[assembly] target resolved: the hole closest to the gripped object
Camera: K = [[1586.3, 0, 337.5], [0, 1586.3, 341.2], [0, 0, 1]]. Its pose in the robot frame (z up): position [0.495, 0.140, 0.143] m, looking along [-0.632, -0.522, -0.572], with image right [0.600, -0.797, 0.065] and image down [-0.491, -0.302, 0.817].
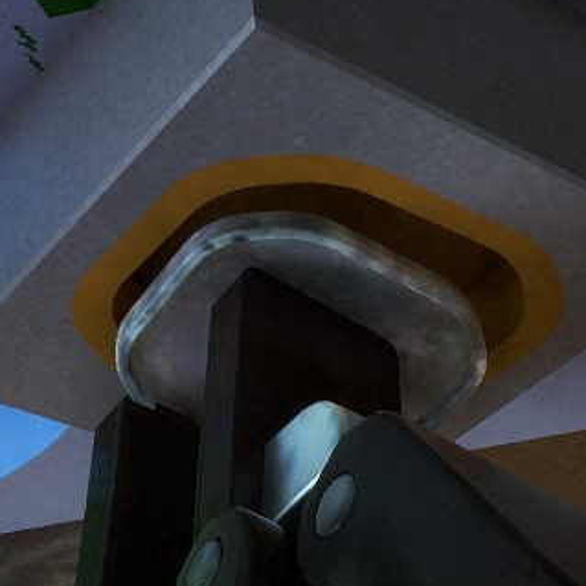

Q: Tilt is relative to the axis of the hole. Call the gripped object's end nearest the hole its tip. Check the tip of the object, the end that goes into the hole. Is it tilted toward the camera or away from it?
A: Away from it
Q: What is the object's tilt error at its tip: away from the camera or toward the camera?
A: The tip is off by 12° away from the camera.
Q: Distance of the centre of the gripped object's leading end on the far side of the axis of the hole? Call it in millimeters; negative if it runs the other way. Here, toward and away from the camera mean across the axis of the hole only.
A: 0
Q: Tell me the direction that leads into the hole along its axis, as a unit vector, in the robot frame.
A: [0.00, 0.00, -1.00]
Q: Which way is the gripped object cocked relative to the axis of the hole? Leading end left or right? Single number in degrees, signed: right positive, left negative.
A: -1
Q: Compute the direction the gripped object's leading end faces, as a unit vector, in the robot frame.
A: [-0.18, -0.11, -0.98]
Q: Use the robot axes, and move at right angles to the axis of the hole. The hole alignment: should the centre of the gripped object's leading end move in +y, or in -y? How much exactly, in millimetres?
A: -y, 2 mm
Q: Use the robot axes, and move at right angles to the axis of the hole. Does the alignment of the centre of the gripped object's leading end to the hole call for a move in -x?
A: no
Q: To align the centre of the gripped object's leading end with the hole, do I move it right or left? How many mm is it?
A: right, 3 mm
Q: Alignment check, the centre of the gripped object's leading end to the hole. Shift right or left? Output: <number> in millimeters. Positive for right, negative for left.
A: 3
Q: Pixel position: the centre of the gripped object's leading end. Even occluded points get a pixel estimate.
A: (302, 344)
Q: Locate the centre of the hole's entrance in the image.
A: (321, 312)
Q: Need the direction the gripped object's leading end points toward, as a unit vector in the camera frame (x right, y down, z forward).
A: [-0.08, -0.68, 0.73]
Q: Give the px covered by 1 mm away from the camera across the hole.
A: 5.1
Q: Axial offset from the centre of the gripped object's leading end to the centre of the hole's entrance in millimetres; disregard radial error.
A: 4 mm
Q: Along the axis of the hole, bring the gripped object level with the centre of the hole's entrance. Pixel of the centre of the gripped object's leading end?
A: (300, 313)
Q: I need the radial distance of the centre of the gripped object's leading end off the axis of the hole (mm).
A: 3 mm
